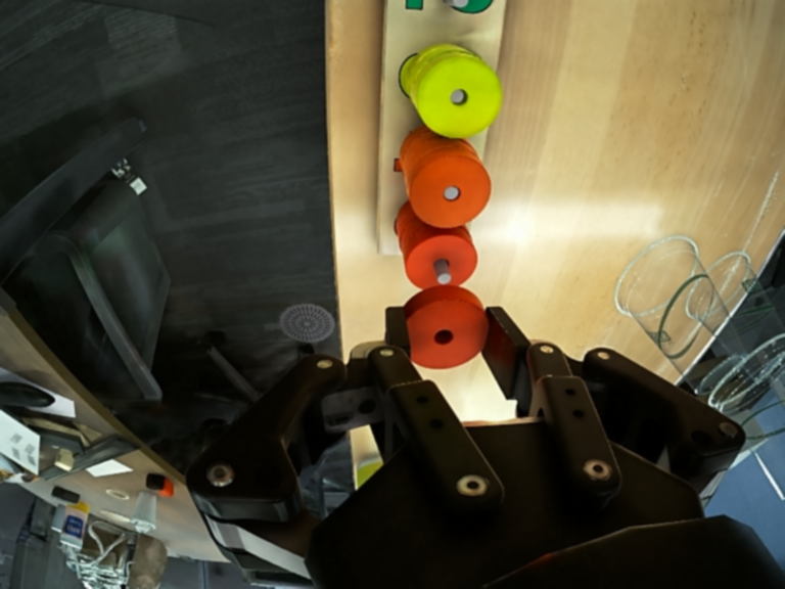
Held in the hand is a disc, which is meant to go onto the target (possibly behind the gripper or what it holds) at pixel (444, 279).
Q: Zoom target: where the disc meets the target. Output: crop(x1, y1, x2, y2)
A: crop(360, 230, 510, 380)
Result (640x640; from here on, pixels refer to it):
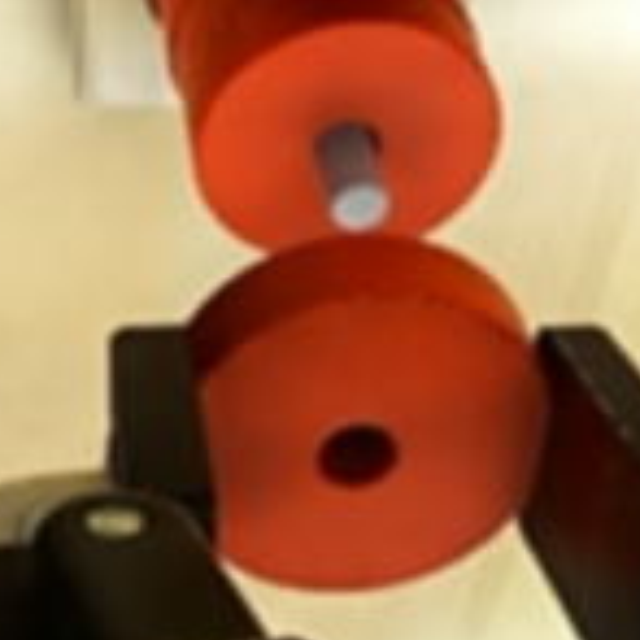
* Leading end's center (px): [348, 388]
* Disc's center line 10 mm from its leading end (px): [364, 454]
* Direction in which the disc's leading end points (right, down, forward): [-0.05, -0.56, 0.83]
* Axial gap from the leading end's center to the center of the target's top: 29.8 mm
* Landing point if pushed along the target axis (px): [298, 190]
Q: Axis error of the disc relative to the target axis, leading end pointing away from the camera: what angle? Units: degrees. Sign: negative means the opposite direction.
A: 10
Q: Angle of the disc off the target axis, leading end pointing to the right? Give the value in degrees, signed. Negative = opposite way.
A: 0
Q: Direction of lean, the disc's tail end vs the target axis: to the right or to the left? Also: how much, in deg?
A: 0 degrees
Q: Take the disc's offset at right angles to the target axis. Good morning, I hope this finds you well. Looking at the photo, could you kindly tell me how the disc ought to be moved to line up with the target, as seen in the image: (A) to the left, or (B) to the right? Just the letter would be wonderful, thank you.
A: B
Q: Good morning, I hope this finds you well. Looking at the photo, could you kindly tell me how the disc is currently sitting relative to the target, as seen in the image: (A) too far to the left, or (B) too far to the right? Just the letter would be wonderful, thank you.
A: A
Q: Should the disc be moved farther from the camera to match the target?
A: Yes
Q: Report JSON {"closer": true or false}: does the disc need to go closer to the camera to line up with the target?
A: {"closer": false}
